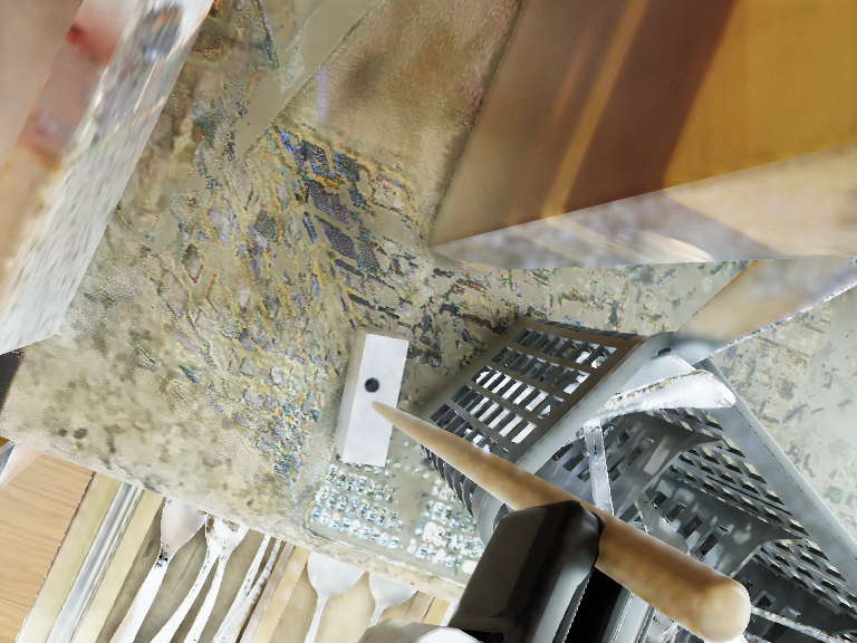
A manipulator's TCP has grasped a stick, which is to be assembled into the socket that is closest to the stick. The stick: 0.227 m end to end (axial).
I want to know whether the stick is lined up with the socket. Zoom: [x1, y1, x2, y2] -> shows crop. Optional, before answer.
[320, 350, 440, 470]
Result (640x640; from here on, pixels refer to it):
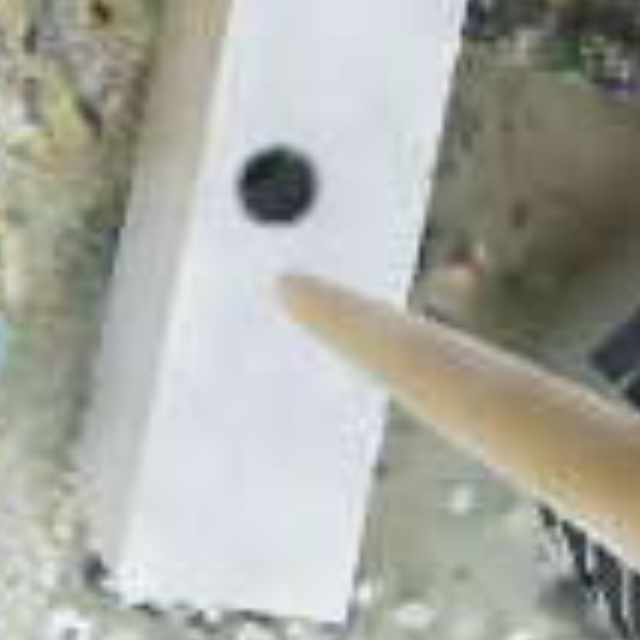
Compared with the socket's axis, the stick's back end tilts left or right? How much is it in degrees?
2° right
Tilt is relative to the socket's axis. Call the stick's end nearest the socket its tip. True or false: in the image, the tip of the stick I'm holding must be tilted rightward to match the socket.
True
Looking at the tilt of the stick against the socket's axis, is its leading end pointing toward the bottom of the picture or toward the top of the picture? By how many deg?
4° down
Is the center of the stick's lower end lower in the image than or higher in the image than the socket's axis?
Lower
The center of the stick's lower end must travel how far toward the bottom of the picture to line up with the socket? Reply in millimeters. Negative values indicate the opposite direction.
-3
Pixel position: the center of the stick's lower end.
(292, 289)
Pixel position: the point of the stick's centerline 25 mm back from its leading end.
(357, 328)
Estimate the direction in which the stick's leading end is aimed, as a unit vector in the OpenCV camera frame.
[-0.24, 0.00, 0.97]
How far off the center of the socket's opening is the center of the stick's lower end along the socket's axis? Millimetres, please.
Can't tell exactly when looking along the axis: roughly 19 to 54 mm. A side view would settle it.
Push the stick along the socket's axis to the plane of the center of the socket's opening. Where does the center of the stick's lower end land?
(244, 226)
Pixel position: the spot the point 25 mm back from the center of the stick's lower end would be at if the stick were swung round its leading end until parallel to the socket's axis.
(342, 355)
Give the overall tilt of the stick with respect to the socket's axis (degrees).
5
